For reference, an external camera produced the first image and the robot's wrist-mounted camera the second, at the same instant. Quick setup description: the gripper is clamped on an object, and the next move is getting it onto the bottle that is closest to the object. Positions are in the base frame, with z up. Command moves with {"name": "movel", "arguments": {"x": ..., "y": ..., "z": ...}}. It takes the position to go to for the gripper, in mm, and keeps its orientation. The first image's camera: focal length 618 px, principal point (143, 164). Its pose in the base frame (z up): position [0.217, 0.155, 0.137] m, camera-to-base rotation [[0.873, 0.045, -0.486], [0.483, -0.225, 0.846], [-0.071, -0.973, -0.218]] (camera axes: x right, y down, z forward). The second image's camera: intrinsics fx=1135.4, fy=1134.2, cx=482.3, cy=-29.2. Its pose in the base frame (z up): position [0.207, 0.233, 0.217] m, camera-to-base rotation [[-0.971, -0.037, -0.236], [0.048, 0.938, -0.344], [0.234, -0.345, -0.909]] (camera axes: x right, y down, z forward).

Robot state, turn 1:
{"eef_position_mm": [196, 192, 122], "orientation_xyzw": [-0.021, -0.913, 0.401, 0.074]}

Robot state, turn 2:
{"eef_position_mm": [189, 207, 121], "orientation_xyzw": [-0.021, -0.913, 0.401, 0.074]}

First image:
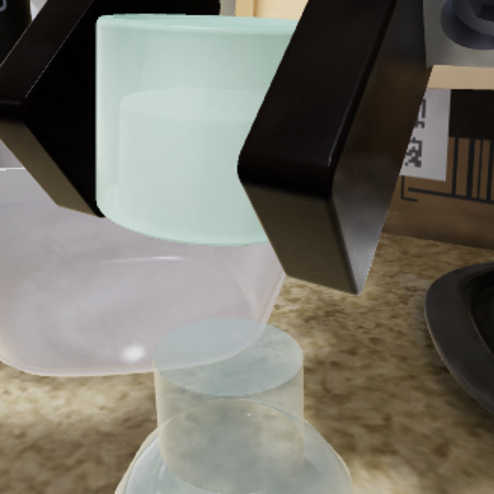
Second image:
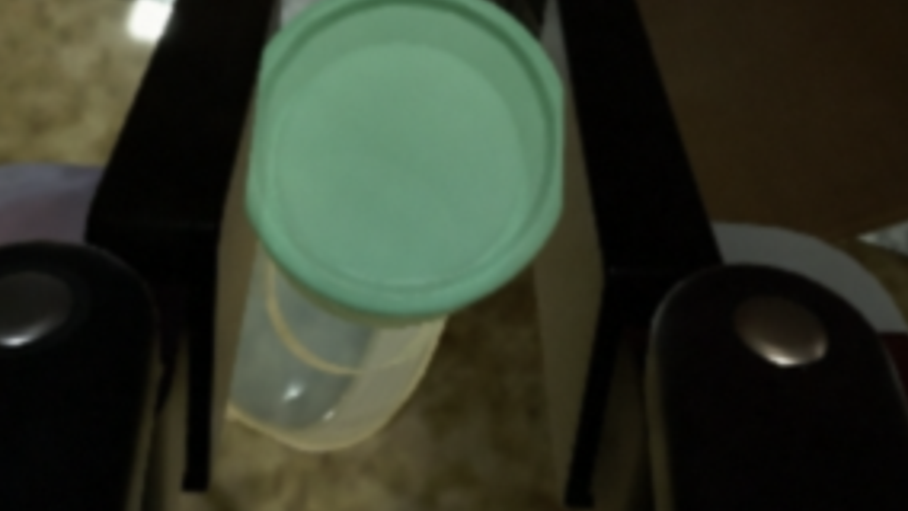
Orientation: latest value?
[-0.021, -0.913, 0.401, 0.074]
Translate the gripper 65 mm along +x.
{"name": "movel", "arguments": {"x": 254, "y": 207, "z": 121}}
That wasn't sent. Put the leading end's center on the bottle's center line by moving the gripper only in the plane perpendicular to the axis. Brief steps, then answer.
Now at [189, 207, 121]
Move by [-1, 6, 0]
x: 189 - 1 = 188
y: 207 + 6 = 213
z: 121 + 0 = 121
Answer: {"name": "movel", "arguments": {"x": 188, "y": 213, "z": 121}}
